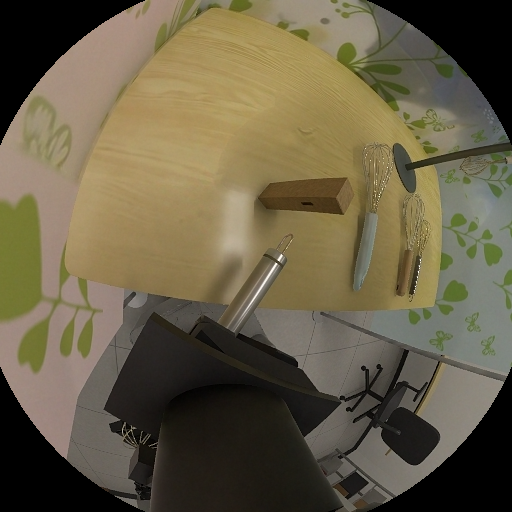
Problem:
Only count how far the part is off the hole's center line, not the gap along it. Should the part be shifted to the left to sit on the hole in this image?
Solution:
Yes
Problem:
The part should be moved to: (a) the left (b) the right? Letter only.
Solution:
a
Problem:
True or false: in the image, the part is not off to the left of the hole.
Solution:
True
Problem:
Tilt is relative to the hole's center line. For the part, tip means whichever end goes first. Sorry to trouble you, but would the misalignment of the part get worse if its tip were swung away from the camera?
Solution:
No
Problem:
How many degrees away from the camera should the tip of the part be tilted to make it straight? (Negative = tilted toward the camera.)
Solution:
3°
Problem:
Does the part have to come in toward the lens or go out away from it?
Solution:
in
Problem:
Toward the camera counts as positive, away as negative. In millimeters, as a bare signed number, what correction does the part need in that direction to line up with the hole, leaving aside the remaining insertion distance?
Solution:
6.5
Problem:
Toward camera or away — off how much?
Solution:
6.5 mm away from the camera.
